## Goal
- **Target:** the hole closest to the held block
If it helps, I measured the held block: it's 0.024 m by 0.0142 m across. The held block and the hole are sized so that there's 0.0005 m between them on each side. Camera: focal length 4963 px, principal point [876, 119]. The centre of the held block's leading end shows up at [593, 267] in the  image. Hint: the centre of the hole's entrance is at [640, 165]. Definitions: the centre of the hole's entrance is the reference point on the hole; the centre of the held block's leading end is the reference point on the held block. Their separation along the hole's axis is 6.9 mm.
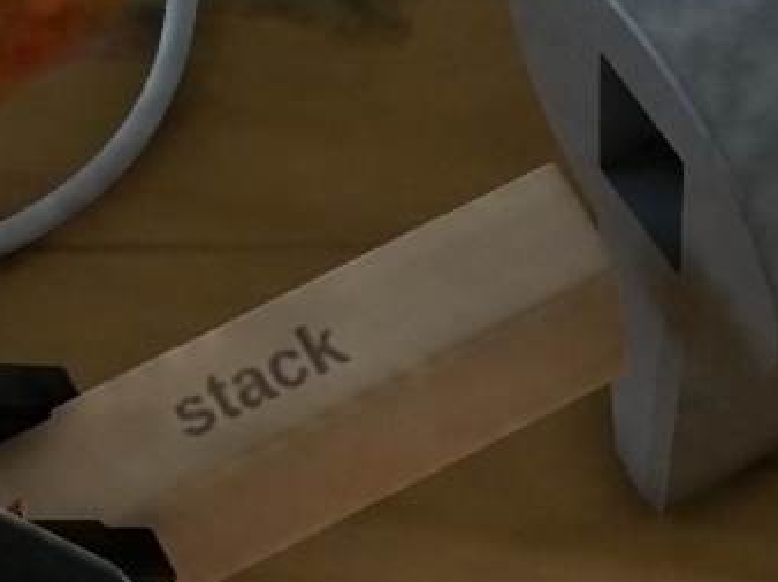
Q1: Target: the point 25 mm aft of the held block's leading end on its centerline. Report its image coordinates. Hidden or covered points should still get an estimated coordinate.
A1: [374, 377]

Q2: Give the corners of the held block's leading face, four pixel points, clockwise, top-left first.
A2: [553, 158], [621, 266], [631, 373], [567, 268]

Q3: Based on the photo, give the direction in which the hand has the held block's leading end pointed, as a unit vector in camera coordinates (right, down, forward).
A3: [0.87, -0.44, 0.24]

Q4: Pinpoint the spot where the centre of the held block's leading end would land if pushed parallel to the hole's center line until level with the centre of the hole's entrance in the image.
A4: [649, 234]

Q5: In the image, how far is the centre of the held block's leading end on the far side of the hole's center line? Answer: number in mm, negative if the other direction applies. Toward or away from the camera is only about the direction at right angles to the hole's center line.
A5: 10.3

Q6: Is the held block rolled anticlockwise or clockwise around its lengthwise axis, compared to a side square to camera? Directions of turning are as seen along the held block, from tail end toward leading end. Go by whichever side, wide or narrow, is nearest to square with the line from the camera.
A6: Anticlockwise

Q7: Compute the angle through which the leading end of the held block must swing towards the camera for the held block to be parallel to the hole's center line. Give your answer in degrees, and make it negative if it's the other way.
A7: -4

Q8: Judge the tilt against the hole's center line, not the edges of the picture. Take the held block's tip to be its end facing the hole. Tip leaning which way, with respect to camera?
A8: Toward the camera.

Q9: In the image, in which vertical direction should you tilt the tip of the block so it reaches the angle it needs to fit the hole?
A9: Up

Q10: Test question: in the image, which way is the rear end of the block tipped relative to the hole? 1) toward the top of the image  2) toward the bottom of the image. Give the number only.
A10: 1

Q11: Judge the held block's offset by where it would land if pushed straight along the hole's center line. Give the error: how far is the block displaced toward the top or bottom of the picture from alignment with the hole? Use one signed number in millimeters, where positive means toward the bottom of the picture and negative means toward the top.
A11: +6.6 mm

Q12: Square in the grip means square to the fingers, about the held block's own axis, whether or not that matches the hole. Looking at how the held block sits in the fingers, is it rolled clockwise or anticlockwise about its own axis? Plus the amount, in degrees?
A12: 2° anticlockwise
